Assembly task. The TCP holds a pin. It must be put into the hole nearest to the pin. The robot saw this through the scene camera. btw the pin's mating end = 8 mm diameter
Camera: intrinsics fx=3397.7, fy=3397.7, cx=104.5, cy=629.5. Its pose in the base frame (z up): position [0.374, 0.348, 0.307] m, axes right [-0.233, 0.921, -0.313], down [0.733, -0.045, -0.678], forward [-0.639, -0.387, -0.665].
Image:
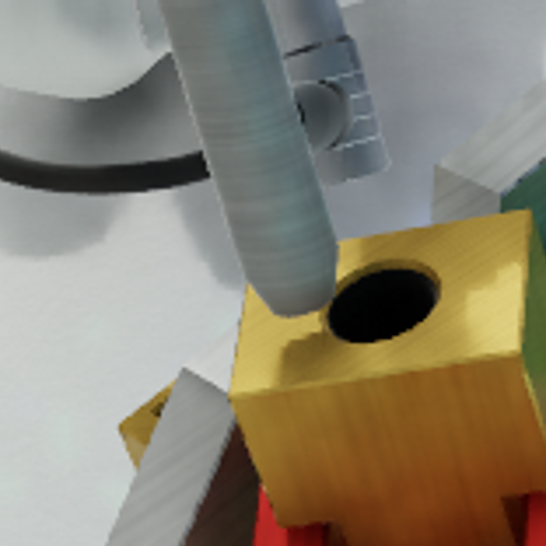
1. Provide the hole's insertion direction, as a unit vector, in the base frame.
[0.00, 0.00, -1.00]

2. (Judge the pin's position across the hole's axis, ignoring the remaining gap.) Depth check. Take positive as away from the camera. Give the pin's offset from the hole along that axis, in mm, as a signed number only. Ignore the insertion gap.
-2.0

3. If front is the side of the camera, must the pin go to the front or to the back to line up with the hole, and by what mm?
To the back, 2.0 mm.

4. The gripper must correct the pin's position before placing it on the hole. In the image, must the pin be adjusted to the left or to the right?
To the right

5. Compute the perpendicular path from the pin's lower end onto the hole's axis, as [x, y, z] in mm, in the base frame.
[-4.2, 4.5, 0.0]

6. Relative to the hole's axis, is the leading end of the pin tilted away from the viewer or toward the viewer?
toward

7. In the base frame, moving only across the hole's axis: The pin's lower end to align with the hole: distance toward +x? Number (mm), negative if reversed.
-4.2

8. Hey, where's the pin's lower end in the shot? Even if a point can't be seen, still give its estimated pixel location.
(304, 306)

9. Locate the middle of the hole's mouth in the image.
(380, 301)

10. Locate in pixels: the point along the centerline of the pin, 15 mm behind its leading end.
(250, 130)

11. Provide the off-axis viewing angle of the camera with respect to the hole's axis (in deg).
52

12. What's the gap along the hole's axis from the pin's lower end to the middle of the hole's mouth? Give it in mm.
3.7 mm

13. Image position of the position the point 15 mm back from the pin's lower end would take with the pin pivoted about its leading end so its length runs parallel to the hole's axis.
(251, 161)

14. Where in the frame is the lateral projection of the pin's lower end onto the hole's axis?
(367, 266)

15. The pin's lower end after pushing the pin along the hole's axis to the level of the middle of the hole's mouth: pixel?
(317, 341)

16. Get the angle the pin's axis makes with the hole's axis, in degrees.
20
